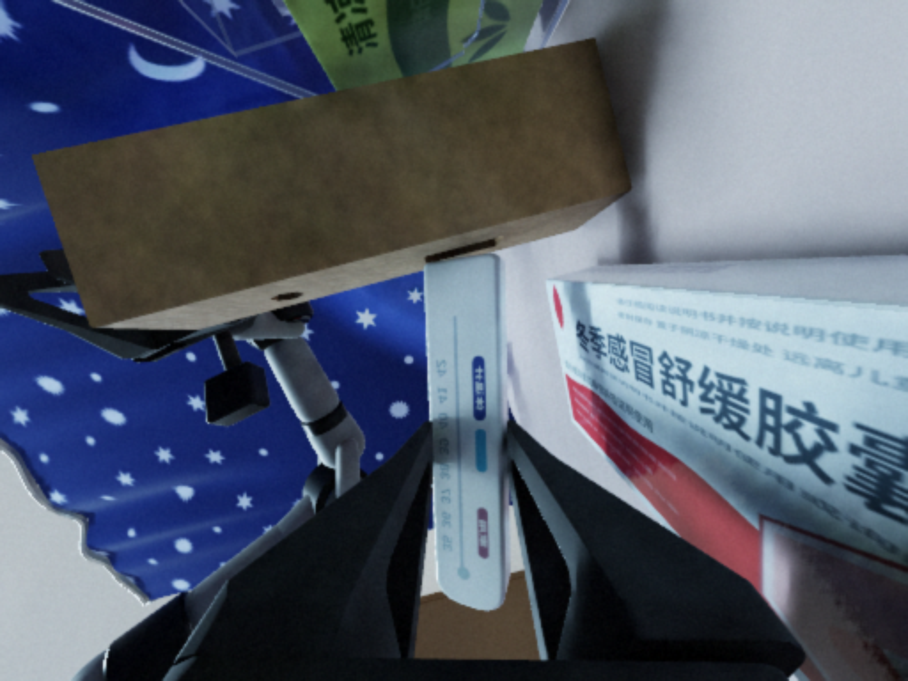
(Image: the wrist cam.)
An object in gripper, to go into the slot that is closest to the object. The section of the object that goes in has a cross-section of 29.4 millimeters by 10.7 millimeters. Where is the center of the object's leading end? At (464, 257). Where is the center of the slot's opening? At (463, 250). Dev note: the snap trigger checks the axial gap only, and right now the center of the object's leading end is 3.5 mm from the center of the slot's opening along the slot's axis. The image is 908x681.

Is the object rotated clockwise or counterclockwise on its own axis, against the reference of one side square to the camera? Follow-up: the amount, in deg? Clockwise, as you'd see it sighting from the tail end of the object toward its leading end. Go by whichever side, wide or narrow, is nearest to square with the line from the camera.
20° counterclockwise
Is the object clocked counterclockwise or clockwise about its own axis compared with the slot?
Counterclockwise
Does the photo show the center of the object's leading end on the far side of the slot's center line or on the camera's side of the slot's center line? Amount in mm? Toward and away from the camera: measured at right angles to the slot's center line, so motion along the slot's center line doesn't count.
Hard to tell from this view: probably between 13.0 mm to the camera's side and 2.0 mm to the camera's side. A closer look or another angle would help.
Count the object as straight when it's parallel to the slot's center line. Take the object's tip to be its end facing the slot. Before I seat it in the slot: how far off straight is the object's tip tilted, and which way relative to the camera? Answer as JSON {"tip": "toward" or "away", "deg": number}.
{"tip": "toward", "deg": 2}
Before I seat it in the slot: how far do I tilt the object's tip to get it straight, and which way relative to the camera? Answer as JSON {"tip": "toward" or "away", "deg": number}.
{"tip": "away", "deg": 2}
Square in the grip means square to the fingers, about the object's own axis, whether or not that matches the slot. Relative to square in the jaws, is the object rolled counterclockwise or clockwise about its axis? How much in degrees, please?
21° counterclockwise
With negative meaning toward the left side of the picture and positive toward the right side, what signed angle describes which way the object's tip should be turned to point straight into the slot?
-14°
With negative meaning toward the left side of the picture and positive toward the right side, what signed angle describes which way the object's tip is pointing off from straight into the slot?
+14°
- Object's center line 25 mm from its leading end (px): (466, 325)
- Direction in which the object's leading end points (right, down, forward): [-0.04, -0.99, -0.11]
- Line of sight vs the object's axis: 80°
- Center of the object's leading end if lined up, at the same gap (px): (465, 259)
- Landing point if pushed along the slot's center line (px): (461, 248)
